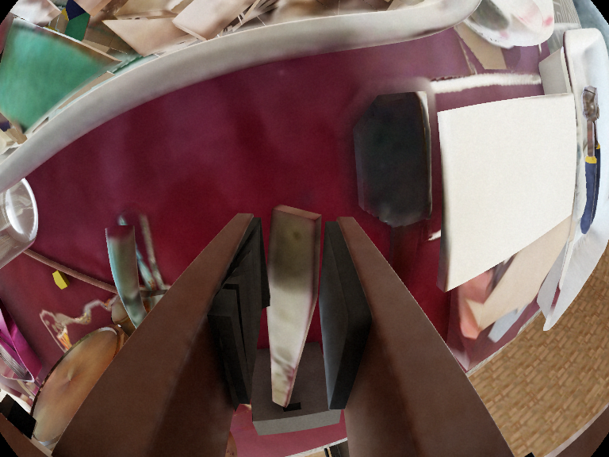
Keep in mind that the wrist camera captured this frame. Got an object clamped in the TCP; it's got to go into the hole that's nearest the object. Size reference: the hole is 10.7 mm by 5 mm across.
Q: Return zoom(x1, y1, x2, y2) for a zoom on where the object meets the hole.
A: zoom(230, 350, 330, 450)
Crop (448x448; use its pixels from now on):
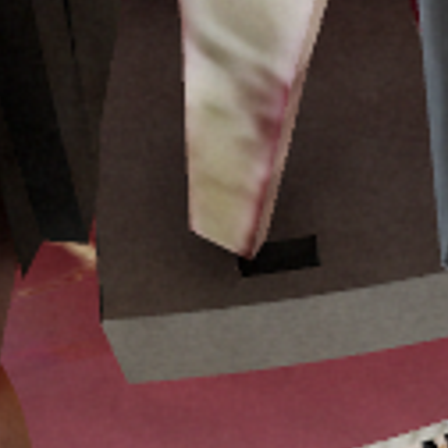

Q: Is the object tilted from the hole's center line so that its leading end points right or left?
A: Left

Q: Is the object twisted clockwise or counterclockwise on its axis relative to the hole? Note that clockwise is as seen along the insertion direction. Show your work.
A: Across its leading end, its midline runs from [197, 218] to [258, 250]
Matched to the hole, that would run from [193, 237] to [262, 231]
So it's rolled about 38° clockwise
Final answer: Clockwise

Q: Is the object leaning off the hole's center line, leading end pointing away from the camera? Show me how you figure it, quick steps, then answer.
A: If it were straight, the object would be seen about 31° from end-on
It's seen about 22° from end-on
Its rear end leans 31 - 22 = 9° toward the camera, so its leading end points away from the camera
Final answer: Yes
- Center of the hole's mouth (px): [278, 256]
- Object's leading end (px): [227, 234]
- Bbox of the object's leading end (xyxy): [190, 208, 265, 261]
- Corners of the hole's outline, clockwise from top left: [233, 246], [316, 234], [323, 265], [238, 278]
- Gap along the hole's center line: 4.7 mm
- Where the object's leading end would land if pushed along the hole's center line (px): [231, 252]
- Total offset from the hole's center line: 6.0 mm
